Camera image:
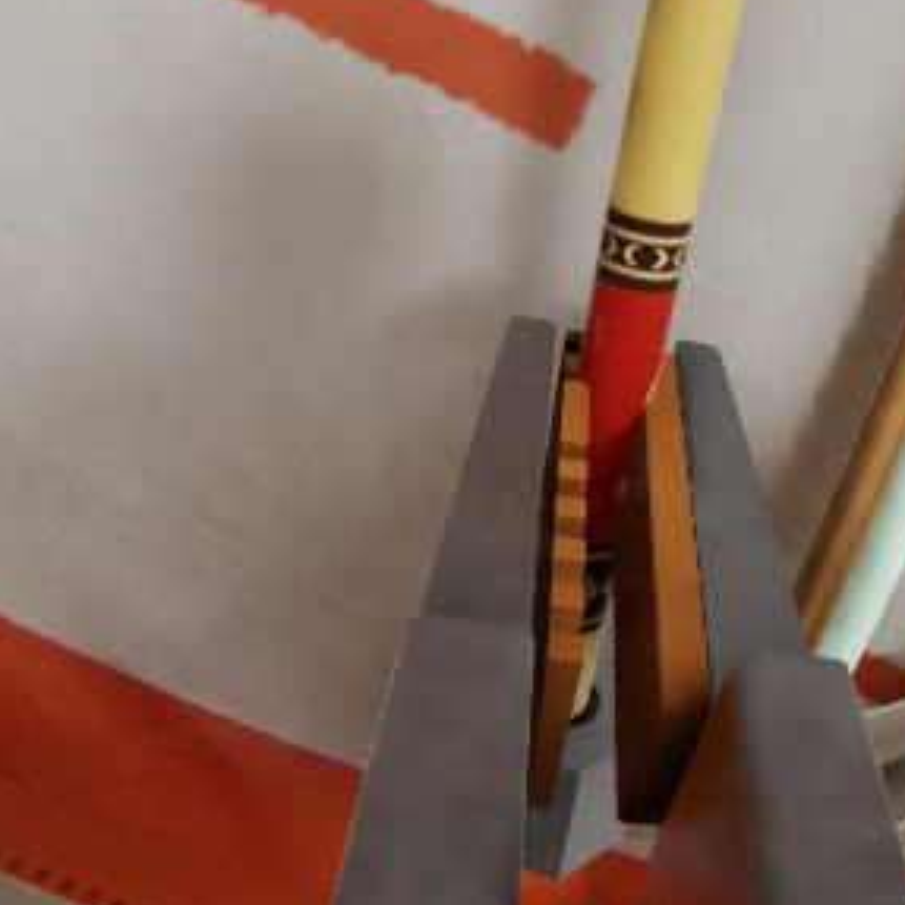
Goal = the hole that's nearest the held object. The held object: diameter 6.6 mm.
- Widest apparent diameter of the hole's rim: 78 px
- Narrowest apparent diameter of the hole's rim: 57 px
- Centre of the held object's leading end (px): [554, 700]
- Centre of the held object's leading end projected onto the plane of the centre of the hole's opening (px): [552, 716]
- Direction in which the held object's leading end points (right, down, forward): [-0.19, 0.81, 0.56]
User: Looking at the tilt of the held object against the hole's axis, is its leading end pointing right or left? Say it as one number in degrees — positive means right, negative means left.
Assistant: -1
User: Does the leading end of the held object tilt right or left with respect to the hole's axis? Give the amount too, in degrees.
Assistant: 1° left
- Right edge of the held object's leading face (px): [586, 706]
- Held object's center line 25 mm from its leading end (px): [591, 503]
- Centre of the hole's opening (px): [561, 698]
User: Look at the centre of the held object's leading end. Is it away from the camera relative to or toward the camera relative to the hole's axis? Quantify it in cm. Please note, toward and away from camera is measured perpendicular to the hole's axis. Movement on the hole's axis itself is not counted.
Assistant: 0.28 cm toward
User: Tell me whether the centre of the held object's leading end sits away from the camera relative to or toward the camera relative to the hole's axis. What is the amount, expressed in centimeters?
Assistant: 0.28 cm toward
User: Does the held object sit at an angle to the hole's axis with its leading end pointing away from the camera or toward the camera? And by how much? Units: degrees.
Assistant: 1° toward
